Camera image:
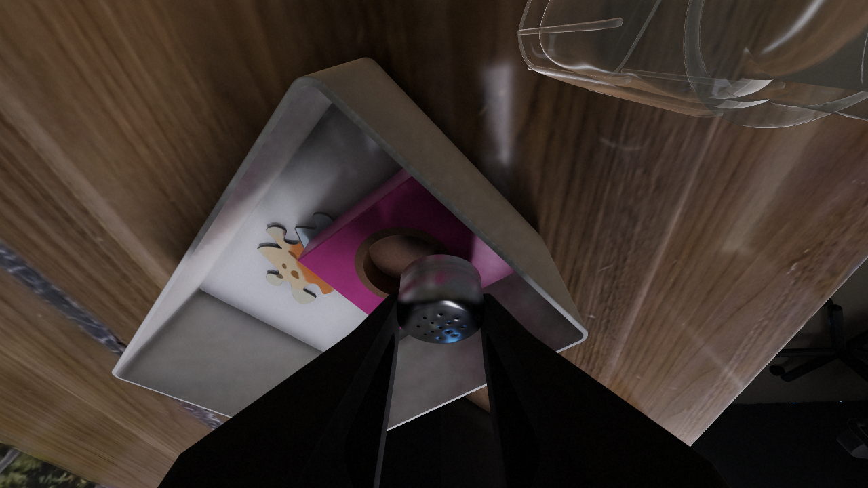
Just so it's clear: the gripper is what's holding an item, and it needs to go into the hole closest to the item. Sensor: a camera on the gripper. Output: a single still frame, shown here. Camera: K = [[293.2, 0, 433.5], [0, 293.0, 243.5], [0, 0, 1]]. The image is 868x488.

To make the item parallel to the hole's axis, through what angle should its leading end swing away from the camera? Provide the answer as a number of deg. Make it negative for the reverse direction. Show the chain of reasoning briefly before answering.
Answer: Leading end at (440, 282)
20 mm back along its center line: (440, 324)
If it were straight, that would be at (440, 320)
The difference has a component of 4.8 px away from the camera
At about 1.82 px/mm, that's 4.8 / 1.82 = 2.6 mm
Its rear end leans asin(2.6 / 20) = 7° that way, so its leading end points toward the camera
So: 7

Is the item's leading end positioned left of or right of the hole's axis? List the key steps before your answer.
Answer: Leading end at (440, 282), hole at (404, 268)
Gap along the axis ≈ 11.5 mm
Pushed straight in, it lands at (440, 264)
Its miss has a component of 36.0 px right
Scale that way ≈ 2.22 px/mm
Offset = 36.0 / 2.22 = 16.2 mm
So: right

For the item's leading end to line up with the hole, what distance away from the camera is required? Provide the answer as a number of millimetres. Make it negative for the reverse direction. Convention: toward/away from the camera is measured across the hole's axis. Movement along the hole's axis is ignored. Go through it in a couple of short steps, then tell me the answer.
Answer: Leading end at (440, 282), hole at (404, 268)
Gap along the axis ≈ 11.5 mm
Pushed straight in, it lands at (440, 264)
Its miss has a component of 6.9 px toward the camera
Scale that way ≈ 1.7 px/mm
Offset = 6.9 / 1.7 = 4.1 mm
So: 4.1
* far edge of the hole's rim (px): (403, 297)
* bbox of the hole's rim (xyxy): [363, 235, 444, 297]
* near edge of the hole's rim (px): (405, 235)
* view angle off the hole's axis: 41°
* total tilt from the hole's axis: 8°
